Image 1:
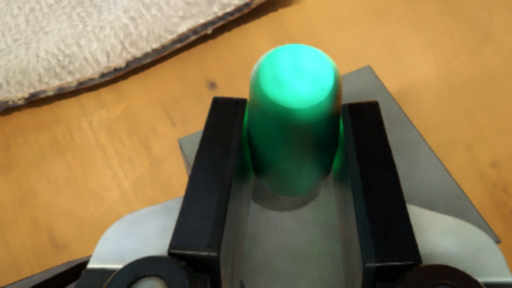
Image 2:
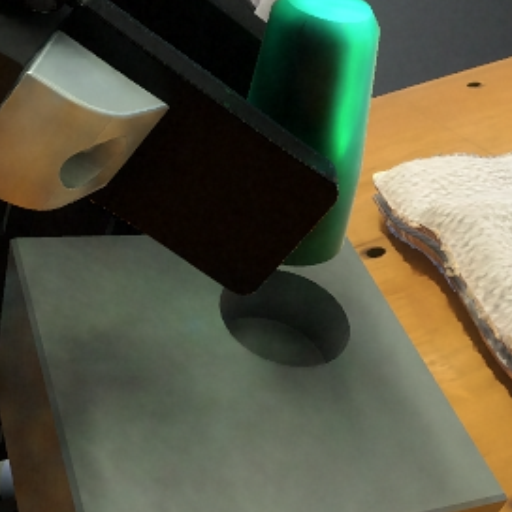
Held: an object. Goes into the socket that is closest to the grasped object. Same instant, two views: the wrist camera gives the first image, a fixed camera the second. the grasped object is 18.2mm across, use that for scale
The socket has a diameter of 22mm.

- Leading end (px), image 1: (291, 157)
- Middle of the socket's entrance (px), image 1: (282, 171)
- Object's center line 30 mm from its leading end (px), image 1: (303, 86)
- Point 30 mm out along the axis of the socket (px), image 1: (291, 105)
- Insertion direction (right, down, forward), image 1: [-0.01, 0.49, 0.87]
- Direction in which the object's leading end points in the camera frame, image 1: [0.01, 0.40, 0.92]
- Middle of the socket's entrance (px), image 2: (285, 315)
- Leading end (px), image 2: (285, 227)
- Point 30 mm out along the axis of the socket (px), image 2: (344, 163)
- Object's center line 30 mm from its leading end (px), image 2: (326, 38)
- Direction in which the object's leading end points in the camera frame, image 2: [-0.22, 0.78, 0.58]
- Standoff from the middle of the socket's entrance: 17.3 mm
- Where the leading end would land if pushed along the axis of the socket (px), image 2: (255, 311)
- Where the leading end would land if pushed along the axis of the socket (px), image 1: (286, 189)
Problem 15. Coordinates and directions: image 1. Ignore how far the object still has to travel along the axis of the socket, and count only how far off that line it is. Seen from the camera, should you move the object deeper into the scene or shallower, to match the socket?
Deeper
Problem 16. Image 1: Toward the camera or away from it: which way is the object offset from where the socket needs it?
Toward
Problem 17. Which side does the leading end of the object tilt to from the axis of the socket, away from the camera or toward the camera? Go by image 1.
Away
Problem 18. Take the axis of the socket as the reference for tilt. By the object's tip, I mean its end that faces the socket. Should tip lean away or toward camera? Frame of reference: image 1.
toward
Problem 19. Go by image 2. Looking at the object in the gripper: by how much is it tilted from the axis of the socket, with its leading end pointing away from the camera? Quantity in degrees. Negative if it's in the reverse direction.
0
